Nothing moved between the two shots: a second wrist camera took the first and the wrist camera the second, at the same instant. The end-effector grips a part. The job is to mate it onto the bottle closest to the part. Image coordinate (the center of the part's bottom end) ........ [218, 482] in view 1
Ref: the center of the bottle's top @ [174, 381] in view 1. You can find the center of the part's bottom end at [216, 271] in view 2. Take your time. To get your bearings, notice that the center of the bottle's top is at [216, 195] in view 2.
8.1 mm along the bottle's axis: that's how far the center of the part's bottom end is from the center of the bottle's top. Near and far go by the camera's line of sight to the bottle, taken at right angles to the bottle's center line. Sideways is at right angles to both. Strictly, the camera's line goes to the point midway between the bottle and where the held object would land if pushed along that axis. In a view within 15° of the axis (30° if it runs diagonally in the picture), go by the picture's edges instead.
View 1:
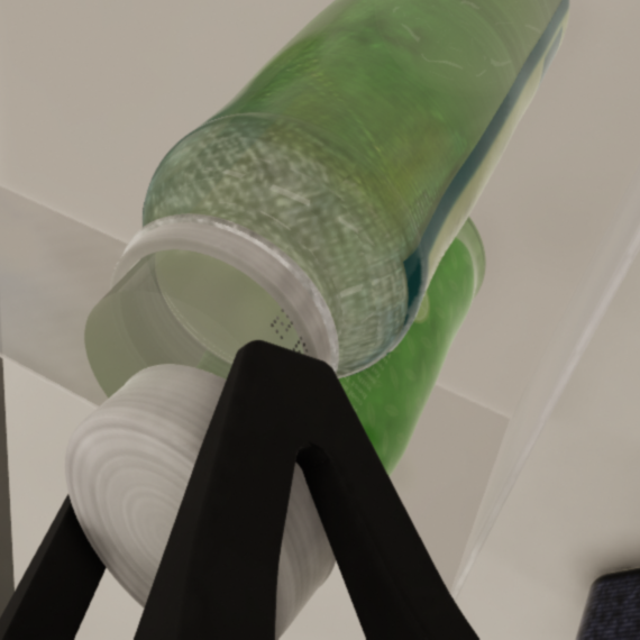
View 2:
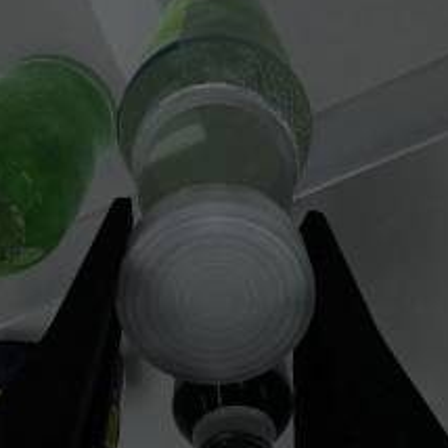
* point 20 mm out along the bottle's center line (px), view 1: [102, 473]
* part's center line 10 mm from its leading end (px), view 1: [177, 525]
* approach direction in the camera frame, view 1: [0.50, -0.50, 0.70]
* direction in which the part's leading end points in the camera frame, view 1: [0.61, -0.38, 0.70]
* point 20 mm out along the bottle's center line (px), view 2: [216, 245]
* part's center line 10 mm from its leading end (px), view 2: [217, 294]
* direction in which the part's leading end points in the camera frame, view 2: [-0.09, -0.29, 0.95]
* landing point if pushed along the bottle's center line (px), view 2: [216, 250]
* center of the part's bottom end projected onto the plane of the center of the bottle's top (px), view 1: [242, 444]
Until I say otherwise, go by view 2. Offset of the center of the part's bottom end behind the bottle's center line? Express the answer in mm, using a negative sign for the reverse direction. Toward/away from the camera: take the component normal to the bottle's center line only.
14
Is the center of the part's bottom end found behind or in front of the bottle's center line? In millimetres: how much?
behind, 14 mm
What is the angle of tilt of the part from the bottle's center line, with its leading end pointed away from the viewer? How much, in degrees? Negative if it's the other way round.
9.1
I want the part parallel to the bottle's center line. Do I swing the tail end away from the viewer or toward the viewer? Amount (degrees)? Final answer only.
away, 9.1°
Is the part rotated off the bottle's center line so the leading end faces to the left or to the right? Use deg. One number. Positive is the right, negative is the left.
-0.7
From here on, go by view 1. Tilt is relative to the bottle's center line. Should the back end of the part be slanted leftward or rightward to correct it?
It should be slanted rightward.
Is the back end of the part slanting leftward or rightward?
It slants leftward.
